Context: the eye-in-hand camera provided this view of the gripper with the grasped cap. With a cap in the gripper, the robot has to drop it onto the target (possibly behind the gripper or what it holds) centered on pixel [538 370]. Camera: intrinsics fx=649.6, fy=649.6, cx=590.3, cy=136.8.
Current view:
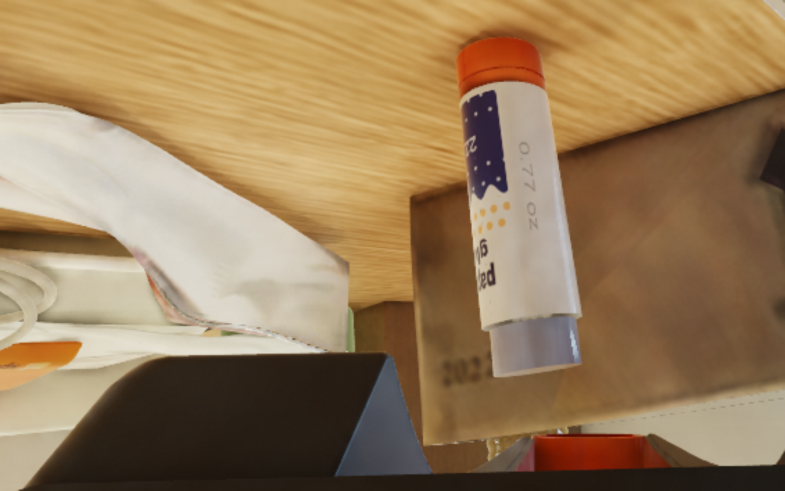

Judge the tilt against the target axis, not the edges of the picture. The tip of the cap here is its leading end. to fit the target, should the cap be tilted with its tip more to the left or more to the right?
left
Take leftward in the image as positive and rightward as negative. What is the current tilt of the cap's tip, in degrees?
-8°
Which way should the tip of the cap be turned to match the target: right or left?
Left
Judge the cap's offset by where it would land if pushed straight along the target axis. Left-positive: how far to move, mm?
10.2 mm
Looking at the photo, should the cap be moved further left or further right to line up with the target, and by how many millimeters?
Further left, 10.2 mm
